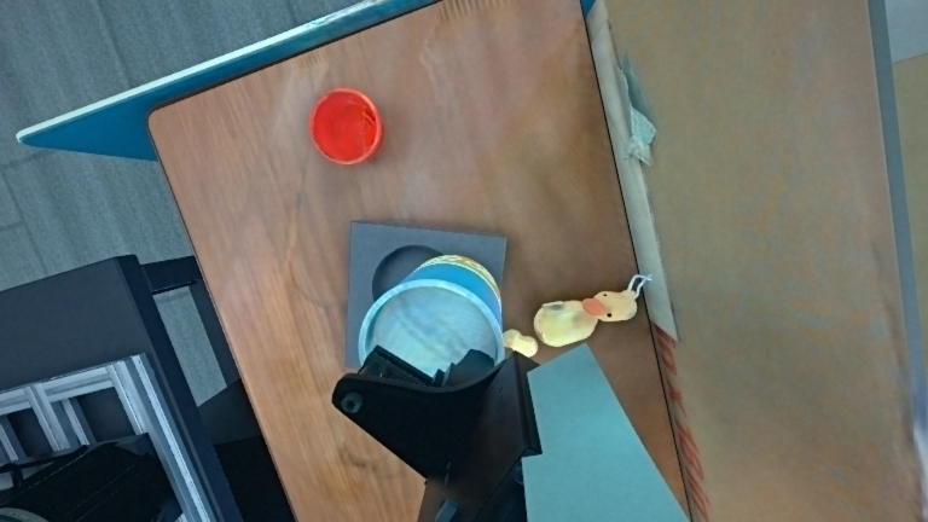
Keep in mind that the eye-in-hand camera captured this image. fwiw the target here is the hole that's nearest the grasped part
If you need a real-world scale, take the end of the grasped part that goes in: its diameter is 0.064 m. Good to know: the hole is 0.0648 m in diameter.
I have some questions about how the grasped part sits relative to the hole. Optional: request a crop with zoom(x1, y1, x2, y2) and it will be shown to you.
zoom(310, 190, 630, 510)
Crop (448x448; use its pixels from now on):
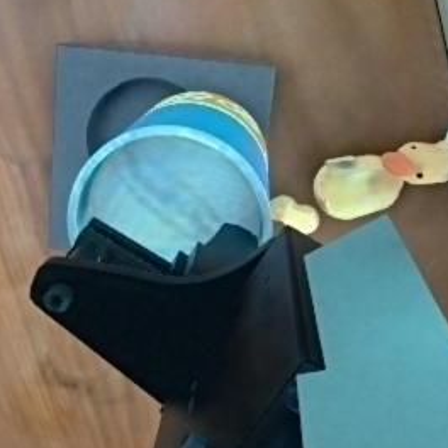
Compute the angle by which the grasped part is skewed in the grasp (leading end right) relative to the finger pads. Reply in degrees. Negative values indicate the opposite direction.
0.2
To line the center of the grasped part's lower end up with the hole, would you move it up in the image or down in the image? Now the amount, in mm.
Up, 4 mm
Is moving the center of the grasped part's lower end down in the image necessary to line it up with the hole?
No
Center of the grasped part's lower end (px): (198, 159)
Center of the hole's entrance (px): (149, 141)
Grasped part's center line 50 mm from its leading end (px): (181, 196)
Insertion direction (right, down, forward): [0.09, -0.16, 0.98]
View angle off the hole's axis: 18.8 degrees
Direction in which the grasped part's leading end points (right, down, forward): [0.09, -0.16, 0.98]
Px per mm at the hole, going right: 2.0
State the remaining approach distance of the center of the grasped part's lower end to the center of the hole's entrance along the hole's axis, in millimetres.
Unclear at this size: roughly 9 to 36 mm. A closer look would settle it.
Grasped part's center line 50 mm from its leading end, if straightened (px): (181, 196)
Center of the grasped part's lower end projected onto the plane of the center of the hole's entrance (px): (202, 149)
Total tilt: 0.1 degrees
